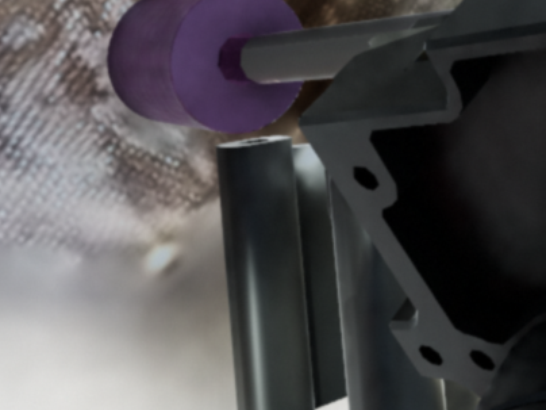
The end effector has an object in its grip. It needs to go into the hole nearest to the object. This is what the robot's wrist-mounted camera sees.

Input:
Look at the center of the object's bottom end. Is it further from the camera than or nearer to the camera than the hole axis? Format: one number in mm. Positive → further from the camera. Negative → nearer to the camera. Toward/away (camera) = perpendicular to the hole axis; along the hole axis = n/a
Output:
2.9
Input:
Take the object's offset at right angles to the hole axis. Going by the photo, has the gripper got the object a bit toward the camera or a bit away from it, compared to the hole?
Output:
A bit away from the camera, 2.9 mm.
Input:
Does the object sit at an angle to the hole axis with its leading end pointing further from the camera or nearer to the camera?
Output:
Nearer
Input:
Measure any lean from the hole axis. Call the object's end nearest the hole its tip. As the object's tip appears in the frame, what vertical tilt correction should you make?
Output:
Tip tilted up
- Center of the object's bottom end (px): (258, 59)
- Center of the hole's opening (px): (242, 58)
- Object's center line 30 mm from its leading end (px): (333, 52)
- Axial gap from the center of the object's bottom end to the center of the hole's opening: 2.3 mm
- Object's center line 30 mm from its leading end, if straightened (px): (320, 62)
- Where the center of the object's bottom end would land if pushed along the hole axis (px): (253, 58)
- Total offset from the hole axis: 2.9 mm
